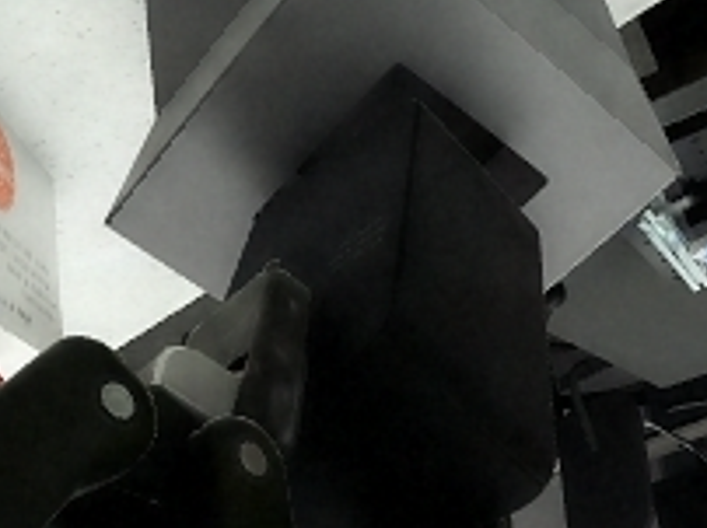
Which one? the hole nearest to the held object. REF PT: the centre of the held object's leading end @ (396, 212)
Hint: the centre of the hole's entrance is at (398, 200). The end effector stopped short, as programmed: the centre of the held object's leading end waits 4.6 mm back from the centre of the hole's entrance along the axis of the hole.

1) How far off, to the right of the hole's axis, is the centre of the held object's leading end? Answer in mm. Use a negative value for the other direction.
-0.3
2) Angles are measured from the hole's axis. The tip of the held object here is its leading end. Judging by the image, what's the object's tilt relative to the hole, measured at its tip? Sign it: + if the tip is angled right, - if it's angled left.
3°
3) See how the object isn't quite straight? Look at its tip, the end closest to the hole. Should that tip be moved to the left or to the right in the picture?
Left
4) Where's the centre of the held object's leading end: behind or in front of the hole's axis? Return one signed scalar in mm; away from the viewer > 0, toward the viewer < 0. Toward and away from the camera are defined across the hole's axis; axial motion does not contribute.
+0.2
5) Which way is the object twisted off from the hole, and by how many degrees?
Clockwise, 9°
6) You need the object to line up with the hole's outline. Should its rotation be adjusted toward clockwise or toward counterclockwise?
It should be adjusted toward counterclockwise.
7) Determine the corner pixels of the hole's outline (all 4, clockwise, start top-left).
(397, 59), (551, 180), (398, 318), (250, 219)
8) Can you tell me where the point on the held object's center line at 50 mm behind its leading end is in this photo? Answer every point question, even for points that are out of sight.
(374, 372)
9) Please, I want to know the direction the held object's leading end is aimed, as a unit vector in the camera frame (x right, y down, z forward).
[0.12, -0.52, 0.84]
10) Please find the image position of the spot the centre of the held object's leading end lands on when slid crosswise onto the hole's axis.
(398, 212)
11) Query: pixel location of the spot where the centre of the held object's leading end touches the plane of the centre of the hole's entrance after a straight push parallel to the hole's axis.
(396, 201)
